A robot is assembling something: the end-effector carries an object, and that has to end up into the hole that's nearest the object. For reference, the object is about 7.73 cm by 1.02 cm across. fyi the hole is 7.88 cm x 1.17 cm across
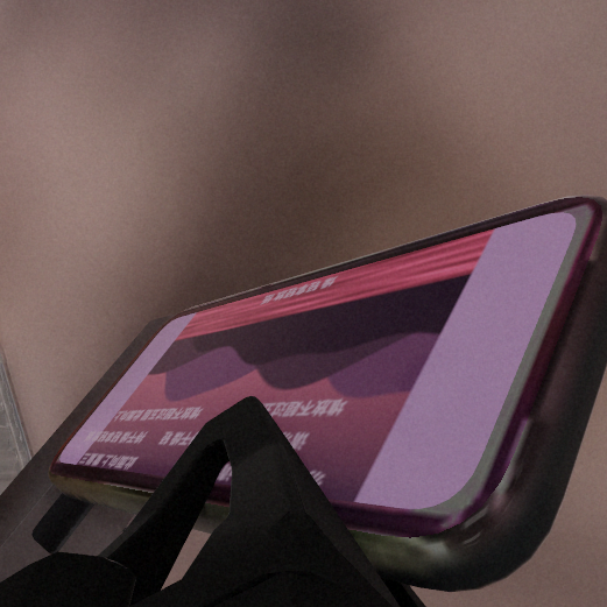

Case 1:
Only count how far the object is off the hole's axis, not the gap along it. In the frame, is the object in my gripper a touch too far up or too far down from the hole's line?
up
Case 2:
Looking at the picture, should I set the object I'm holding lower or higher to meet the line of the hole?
lower
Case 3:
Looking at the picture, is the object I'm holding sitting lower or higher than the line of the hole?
higher
